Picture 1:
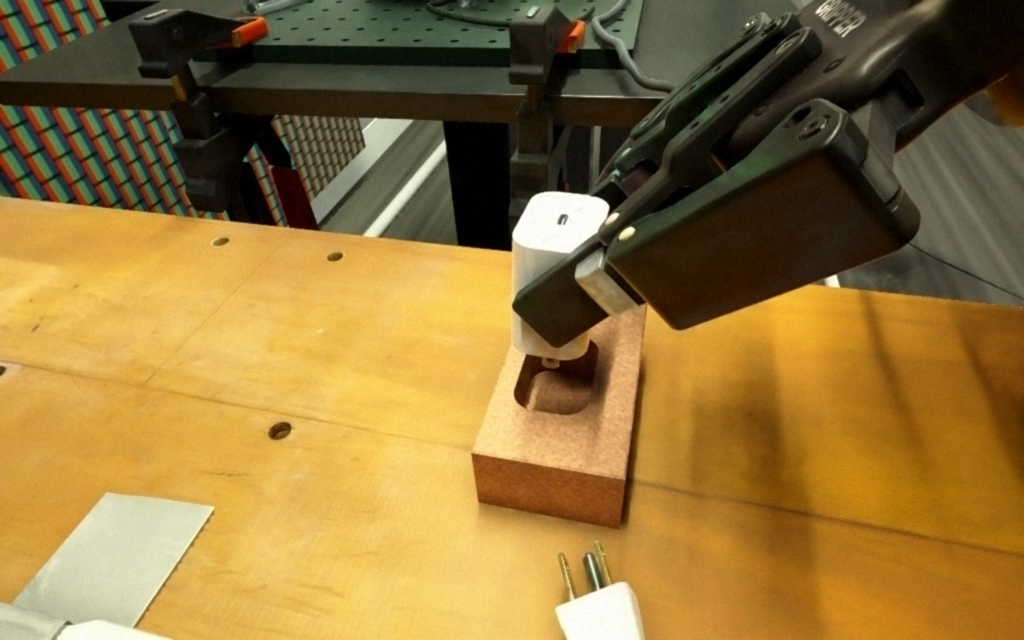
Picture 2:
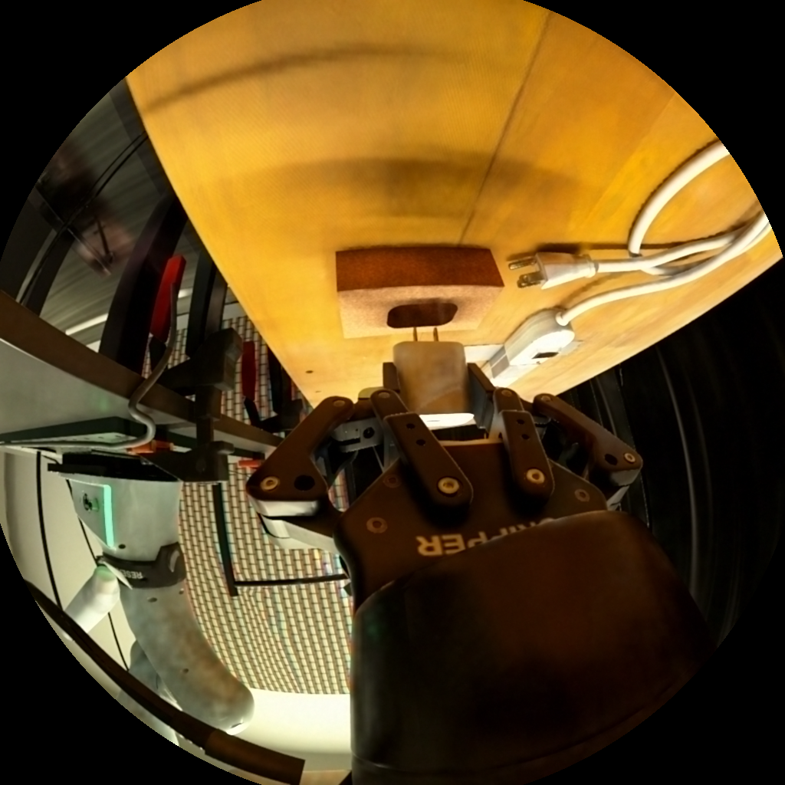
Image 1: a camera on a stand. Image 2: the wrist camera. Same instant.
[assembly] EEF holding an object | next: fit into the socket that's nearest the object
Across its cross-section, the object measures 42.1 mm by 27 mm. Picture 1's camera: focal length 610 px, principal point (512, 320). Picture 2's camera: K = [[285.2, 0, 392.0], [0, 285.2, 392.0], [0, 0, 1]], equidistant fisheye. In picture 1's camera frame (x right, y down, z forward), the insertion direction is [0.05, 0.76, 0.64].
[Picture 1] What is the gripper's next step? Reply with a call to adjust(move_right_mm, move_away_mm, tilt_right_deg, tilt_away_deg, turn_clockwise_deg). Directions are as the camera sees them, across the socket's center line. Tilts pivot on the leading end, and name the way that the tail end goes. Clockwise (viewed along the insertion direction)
adjust(1.5, 0.2, -3, -5, 0)
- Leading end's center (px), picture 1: (553, 356)
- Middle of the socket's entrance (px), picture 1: (557, 370)
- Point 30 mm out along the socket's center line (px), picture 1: (557, 311)
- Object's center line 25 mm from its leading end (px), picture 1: (557, 302)
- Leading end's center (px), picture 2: (424, 328)
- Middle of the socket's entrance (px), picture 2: (422, 316)
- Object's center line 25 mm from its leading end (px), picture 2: (428, 365)
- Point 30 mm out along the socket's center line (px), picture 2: (430, 360)
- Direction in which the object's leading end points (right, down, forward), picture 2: [-0.04, -0.95, 0.31]
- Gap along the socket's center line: 7.9 mm
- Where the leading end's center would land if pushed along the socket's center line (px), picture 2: (422, 317)
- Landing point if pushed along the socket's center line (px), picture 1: (553, 371)
